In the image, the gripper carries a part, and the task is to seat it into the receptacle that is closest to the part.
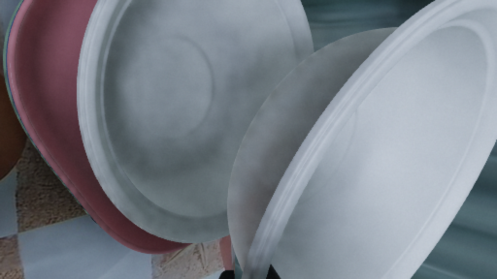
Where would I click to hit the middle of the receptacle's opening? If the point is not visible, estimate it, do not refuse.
[232, 95]

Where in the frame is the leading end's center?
[309, 146]

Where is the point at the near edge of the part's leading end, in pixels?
[241, 139]

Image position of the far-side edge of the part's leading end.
[356, 151]

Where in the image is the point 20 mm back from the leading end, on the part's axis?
[349, 171]

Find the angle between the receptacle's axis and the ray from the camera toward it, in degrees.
45

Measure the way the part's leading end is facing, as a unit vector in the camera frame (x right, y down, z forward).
[-0.63, -0.44, 0.64]

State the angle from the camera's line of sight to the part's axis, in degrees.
59

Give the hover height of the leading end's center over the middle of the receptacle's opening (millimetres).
40

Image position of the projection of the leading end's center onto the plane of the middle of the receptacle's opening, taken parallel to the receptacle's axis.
[238, 132]

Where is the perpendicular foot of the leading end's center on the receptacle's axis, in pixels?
[305, 104]

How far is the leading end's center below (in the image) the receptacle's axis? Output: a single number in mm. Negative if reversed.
16

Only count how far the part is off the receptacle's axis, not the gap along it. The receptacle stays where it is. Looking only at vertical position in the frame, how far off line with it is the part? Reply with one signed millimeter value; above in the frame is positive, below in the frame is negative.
-16 mm

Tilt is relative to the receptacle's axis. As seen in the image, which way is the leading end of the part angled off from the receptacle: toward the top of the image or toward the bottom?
top

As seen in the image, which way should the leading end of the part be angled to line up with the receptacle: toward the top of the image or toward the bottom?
bottom

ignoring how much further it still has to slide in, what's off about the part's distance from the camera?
it's too far

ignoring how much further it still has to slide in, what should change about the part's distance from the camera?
make it closer

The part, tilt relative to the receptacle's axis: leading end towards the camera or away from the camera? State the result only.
away

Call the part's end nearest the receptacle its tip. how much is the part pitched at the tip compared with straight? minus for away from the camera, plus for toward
-2°
